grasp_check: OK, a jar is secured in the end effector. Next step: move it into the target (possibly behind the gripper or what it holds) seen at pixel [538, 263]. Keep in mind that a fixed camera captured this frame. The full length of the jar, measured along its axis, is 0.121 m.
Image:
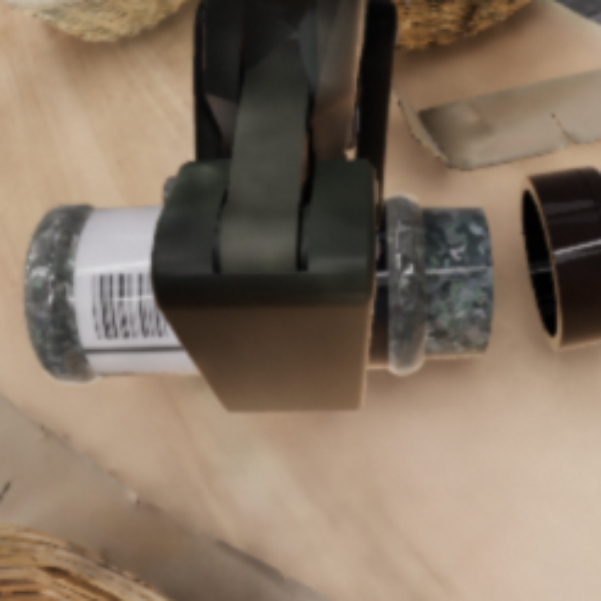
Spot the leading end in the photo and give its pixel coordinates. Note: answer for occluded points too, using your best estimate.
(478, 281)
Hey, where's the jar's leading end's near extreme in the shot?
(493, 280)
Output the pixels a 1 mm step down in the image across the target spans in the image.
3.6
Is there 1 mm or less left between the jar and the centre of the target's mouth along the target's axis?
No
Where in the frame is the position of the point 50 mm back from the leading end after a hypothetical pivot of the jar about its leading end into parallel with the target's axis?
(302, 316)
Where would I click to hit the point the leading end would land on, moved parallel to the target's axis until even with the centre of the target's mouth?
(539, 270)
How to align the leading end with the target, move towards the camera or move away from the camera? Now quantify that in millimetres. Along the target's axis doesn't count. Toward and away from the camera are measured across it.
Can't tell exactly from this view: somewhere between 12 mm towards and 7 mm away. I'd look again from closer, or from another side.
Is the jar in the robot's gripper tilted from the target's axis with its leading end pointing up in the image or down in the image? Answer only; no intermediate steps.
Down
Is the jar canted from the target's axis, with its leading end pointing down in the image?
Yes
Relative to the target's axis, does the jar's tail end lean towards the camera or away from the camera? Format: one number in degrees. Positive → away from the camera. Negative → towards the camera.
-7
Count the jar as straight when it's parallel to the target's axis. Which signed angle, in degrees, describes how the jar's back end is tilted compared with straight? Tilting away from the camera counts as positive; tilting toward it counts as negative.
-7°
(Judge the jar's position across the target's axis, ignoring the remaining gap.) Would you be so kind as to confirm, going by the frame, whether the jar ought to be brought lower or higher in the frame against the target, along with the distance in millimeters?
Higher, 2 mm
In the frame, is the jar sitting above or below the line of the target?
Below
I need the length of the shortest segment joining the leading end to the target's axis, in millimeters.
2 mm
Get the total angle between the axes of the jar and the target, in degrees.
12°
